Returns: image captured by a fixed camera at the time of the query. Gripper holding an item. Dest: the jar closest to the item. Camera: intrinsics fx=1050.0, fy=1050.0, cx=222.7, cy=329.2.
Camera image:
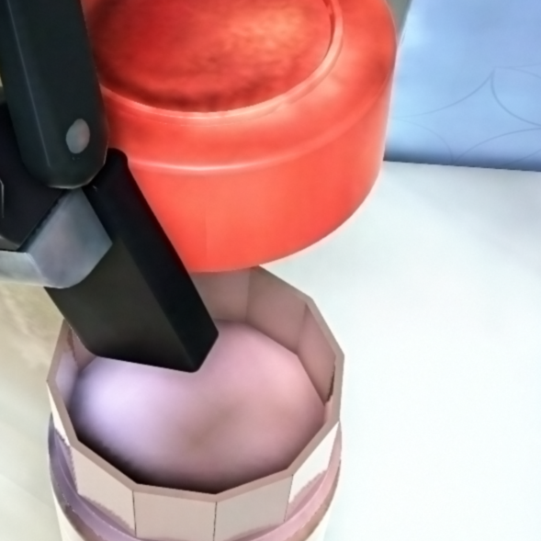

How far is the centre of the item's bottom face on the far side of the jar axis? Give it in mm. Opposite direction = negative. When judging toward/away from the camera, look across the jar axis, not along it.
23.0
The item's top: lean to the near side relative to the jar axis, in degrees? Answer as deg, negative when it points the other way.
1
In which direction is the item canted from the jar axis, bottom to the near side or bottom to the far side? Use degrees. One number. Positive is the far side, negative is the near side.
1
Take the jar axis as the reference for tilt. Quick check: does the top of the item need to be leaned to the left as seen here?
No.
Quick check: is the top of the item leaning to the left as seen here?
Yes.
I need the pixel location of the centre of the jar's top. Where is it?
x=197, y=367
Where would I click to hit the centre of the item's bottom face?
x=202, y=129
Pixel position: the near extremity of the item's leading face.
x=198, y=273
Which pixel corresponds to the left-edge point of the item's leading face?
x=21, y=128
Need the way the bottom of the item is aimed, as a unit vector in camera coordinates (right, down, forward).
[0.00, 0.57, 0.82]
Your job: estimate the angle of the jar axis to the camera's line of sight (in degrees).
34 deg
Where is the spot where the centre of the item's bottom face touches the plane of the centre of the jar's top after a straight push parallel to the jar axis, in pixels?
x=198, y=259
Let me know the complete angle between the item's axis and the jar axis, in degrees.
2 deg
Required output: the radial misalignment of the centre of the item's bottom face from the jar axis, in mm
23.0 mm
